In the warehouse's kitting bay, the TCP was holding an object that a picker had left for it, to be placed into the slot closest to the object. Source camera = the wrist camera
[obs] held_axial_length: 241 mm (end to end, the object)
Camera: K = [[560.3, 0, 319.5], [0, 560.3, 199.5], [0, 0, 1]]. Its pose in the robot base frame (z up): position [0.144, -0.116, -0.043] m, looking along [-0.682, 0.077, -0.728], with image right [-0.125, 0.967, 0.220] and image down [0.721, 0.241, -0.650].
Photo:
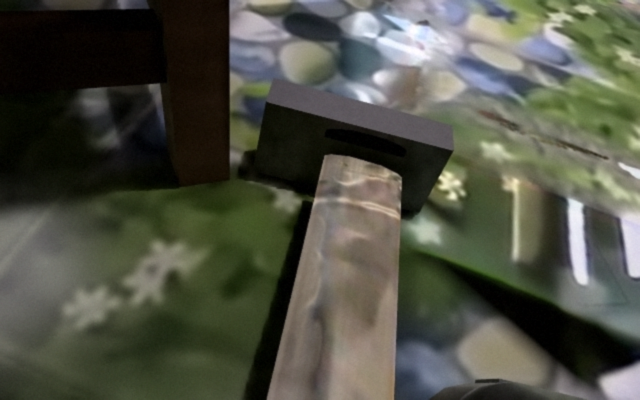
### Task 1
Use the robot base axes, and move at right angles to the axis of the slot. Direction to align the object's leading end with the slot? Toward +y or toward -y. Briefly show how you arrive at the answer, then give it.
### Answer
Move to the right ≈ 0.4 mm, along [0.00, 0.98, 0.20]
Move away from the viewer ≈ -12.9 mm, along [0.00, 0.20, -0.98]
y: 0.4 × 0.98 + -12.9 × 0.2 = -2.2 mm
So: -y
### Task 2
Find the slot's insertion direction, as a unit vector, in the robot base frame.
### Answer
[-1.00, 0.00, 0.00]
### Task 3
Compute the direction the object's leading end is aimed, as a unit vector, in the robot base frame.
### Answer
[-0.98, 0.05, -0.18]
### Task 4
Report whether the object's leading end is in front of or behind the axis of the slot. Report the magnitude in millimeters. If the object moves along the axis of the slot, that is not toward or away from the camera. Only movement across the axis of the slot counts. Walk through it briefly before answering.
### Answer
Leading end at (363, 167), slot at (366, 140)
Gap along the axis ≈ 8.0 mm
Pushed straight in, it lands at (364, 157)
Its miss has a component of 16.9 px away from the viewer
Scale that way ≈ 1.31 px/mm
Offset = 16.9 / 1.31 = 12.9 mm
So: 12.9 mm behind
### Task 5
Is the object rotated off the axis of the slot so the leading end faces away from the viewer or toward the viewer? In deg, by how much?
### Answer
11° away
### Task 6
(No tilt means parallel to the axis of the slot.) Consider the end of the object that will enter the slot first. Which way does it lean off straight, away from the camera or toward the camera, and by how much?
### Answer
Away from the camera, 11°
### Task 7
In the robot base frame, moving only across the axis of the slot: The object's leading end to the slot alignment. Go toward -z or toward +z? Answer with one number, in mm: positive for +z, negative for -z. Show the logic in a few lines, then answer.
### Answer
Move to the right ≈ 0.4 mm, along [0.00, 0.98, 0.20]
Move away from the viewer ≈ -12.9 mm, along [0.00, 0.20, -0.98]
z: 0.4 × 0.2 + -12.9 × -0.98 = 12.7 mm
So: 12.7
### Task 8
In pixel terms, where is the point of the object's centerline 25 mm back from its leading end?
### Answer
(359, 191)
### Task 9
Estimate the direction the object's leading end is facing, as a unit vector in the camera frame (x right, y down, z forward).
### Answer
[0.13, -0.58, 0.81]
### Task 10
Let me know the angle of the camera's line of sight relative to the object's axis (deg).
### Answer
32
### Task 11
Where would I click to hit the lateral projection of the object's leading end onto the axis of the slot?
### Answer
(365, 150)
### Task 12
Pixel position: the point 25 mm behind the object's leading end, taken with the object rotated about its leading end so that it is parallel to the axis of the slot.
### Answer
(359, 198)
